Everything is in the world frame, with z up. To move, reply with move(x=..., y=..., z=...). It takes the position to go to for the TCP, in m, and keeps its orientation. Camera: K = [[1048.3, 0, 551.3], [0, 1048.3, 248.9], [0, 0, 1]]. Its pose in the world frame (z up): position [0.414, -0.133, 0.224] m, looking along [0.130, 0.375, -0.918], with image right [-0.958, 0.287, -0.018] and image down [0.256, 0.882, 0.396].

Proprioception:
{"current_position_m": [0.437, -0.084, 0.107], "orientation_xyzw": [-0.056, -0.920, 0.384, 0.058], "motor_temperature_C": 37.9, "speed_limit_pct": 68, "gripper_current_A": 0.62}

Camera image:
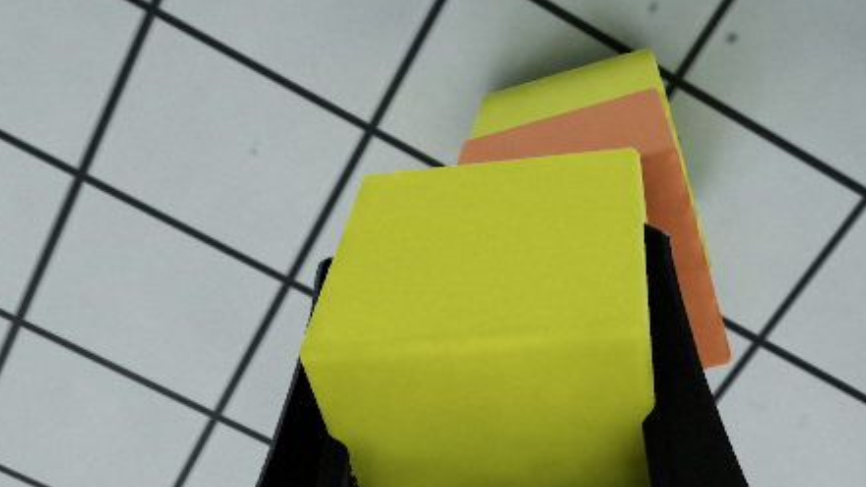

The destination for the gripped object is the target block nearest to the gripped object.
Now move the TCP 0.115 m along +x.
move(x=0.552, y=-0.084, z=0.107)
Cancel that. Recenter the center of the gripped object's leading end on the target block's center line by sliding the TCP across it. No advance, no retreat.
move(x=0.430, y=-0.075, z=0.107)
